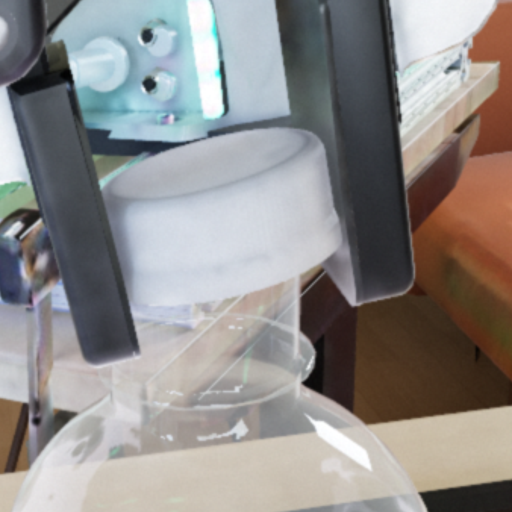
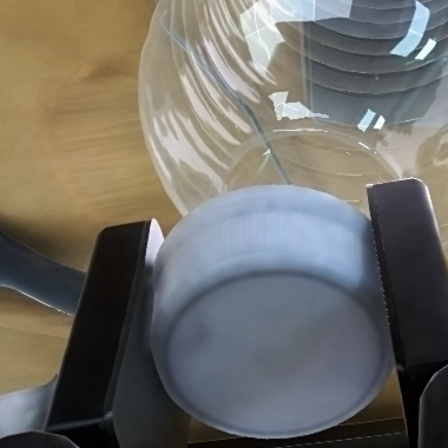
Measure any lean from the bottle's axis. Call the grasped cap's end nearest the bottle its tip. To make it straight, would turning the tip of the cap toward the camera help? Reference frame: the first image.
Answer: No

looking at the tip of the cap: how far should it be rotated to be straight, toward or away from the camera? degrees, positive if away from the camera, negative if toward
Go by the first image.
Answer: +2°

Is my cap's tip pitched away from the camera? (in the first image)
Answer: No.

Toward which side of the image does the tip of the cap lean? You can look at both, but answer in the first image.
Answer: Right

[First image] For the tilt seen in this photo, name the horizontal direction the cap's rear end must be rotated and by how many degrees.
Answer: Right, 9°

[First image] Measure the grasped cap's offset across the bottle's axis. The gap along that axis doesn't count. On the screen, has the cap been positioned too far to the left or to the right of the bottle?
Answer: It has been positioned too far to the right.

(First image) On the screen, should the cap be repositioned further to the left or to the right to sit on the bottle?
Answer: It should be repositioned further to the left.

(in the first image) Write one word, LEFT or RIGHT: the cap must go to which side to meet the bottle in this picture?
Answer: LEFT
